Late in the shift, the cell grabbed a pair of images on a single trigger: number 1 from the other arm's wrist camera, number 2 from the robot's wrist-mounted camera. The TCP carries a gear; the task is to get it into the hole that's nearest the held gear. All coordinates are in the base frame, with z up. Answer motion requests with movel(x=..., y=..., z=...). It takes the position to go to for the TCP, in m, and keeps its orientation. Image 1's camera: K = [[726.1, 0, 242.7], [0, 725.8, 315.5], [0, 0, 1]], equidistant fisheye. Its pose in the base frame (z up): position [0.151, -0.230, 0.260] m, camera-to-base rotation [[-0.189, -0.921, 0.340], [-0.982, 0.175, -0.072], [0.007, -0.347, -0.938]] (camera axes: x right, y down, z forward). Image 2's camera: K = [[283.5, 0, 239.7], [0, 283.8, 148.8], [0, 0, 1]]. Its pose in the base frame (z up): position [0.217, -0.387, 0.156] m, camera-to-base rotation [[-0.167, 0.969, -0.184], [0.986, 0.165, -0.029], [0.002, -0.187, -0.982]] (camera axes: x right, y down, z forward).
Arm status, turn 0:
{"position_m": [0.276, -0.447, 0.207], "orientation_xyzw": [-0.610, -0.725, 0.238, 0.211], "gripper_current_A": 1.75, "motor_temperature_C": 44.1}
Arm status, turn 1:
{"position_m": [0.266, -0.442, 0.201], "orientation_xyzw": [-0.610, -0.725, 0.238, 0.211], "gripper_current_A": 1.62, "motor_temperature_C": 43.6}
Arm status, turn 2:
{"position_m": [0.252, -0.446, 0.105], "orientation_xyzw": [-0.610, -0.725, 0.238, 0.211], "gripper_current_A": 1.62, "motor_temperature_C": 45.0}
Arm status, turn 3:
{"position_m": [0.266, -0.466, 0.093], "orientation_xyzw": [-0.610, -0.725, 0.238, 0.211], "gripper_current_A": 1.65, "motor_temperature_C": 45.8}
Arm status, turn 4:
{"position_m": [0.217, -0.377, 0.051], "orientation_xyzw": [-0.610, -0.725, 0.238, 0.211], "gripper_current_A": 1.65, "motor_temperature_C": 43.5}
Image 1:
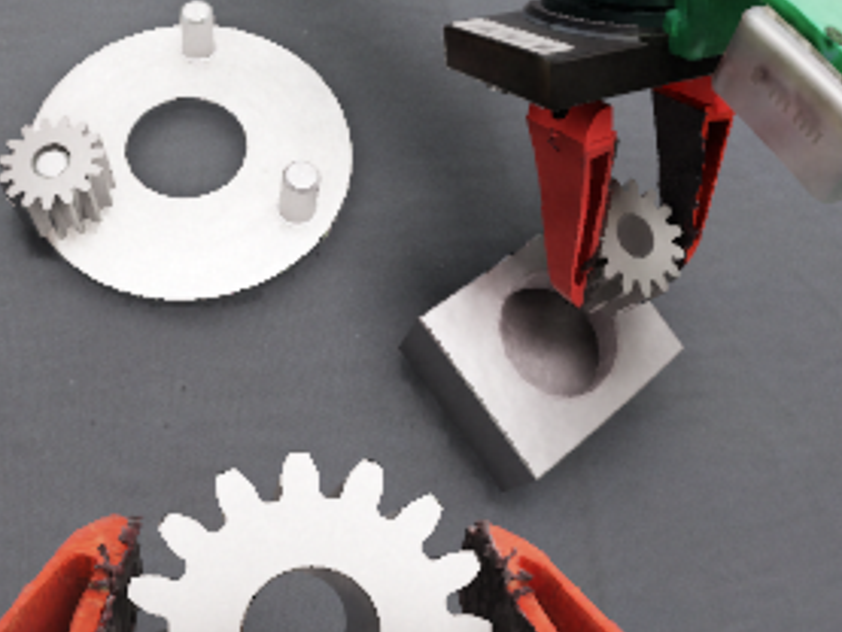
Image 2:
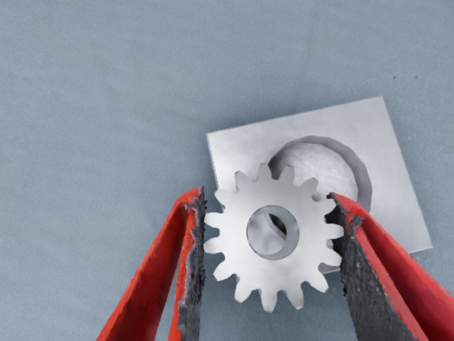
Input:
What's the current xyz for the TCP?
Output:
[0.217, -0.377, 0.051]
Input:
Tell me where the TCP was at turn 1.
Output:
[0.266, -0.442, 0.201]
